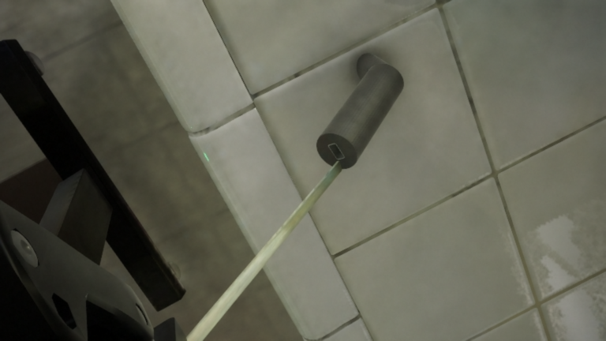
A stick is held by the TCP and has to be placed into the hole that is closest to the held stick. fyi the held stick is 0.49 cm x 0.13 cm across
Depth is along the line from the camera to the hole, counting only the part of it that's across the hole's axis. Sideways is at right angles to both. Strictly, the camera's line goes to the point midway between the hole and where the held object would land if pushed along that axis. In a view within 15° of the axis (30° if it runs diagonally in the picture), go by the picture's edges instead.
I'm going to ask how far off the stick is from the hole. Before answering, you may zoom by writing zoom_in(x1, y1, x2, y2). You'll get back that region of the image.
zoom_in(300, 120, 400, 220)
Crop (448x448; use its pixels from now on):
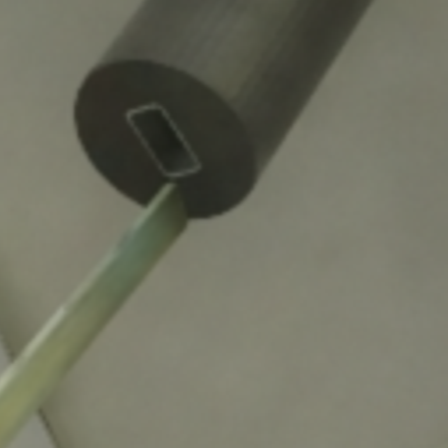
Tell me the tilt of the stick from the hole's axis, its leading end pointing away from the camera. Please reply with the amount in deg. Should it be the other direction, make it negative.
12.6
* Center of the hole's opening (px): (163, 141)
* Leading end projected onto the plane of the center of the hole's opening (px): (183, 196)
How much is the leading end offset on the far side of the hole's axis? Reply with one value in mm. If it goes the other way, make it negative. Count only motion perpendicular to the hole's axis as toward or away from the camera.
5.0
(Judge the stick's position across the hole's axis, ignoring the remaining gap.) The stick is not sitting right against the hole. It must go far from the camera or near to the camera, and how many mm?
Near to the camera, by 5.0 mm.
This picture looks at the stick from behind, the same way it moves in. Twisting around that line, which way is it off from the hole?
Clockwise.
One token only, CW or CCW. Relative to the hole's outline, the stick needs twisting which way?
CCW
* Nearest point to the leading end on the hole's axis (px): (157, 149)
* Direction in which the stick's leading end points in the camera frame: [0.41, -0.44, 0.80]
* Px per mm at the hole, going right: 10.1
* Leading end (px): (177, 204)
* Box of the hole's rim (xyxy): [126, 105, 199, 175]
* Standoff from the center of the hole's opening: 1.4 mm
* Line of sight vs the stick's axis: 34.5°
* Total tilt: 13.1°
